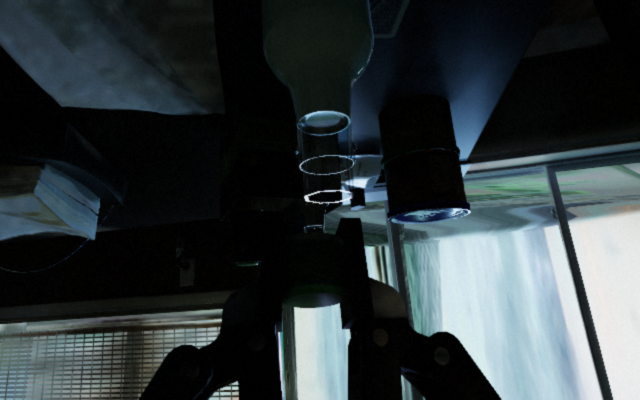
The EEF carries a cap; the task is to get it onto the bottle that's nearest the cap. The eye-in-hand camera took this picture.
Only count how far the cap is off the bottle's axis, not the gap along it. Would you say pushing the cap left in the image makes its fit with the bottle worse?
Yes
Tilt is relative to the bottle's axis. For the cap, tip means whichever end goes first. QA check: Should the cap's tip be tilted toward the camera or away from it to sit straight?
The tip should be tilted 16° toward the camera.
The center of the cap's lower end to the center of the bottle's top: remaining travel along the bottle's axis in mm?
19 mm
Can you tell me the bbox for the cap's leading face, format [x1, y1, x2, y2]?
[277, 231, 345, 258]
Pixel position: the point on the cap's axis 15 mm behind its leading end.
(313, 284)
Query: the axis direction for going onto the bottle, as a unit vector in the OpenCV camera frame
[-0.06, -0.97, 0.25]
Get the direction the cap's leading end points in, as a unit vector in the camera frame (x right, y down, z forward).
[-0.06, -0.86, 0.50]
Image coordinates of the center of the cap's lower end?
(311, 245)
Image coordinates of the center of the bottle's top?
(329, 197)
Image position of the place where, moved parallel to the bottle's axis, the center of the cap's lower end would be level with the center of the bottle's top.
(308, 198)
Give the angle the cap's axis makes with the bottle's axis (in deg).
16
